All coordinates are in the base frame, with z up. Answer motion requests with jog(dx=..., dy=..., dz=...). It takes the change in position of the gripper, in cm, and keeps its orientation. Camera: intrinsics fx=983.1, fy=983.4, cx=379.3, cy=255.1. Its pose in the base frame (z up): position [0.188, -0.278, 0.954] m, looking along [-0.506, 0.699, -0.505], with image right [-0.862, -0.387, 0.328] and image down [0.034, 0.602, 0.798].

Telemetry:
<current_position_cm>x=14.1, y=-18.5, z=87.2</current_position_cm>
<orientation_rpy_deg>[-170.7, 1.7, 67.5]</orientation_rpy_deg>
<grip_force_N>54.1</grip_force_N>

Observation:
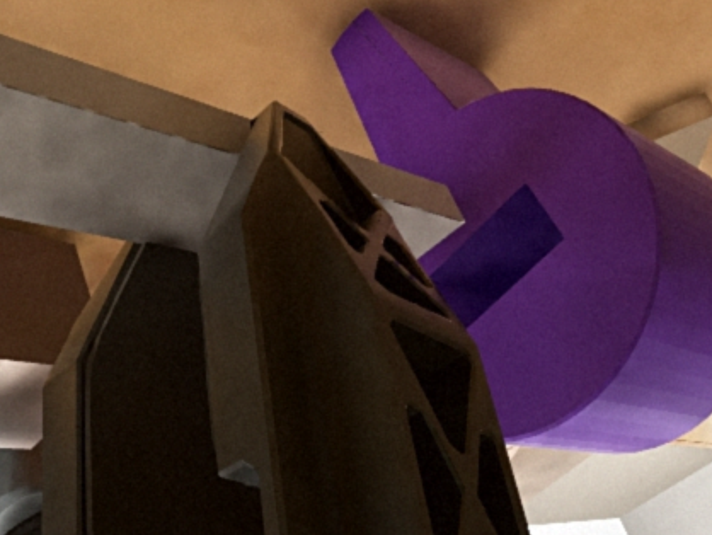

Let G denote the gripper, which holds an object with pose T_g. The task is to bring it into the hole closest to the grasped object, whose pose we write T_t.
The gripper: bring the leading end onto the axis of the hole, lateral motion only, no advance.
jog(dx=-0.2, dy=-0.6, dz=0.6)
